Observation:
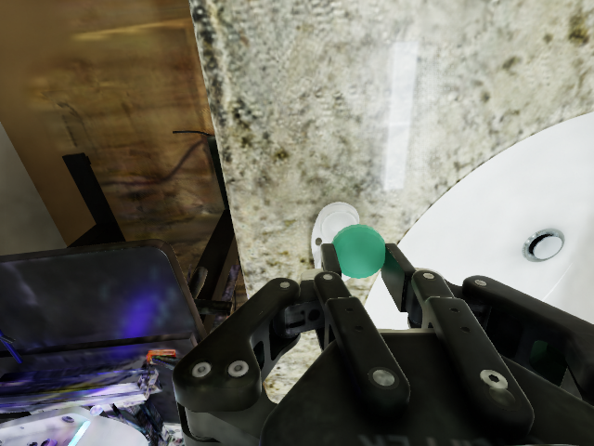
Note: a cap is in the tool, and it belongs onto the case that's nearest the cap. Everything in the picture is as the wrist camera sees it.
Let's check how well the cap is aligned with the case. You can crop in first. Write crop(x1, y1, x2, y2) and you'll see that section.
crop(300, 180, 410, 290)
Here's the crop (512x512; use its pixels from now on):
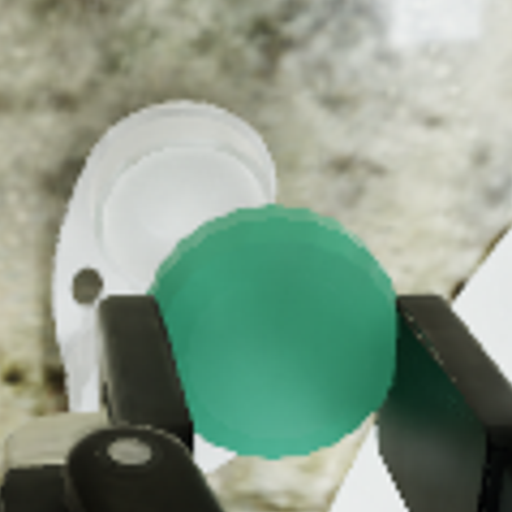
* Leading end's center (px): (267, 323)
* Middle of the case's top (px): (184, 220)
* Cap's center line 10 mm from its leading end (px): (277, 356)
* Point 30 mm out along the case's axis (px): (216, 335)
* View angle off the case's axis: 30°
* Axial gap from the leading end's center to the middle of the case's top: 30 mm
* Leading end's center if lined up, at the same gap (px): (216, 334)
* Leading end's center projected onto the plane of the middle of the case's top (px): (228, 209)
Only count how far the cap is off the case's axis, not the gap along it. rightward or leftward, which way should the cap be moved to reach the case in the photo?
leftward
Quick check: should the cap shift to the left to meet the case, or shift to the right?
It should shift to the left.
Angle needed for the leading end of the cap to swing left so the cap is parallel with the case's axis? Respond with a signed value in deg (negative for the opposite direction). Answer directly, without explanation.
+1
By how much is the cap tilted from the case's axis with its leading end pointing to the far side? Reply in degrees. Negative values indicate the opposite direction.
+11
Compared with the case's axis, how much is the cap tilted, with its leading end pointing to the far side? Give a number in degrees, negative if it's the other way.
+11
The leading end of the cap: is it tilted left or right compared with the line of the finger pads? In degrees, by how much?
Right, 3°
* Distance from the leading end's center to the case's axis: 7 mm
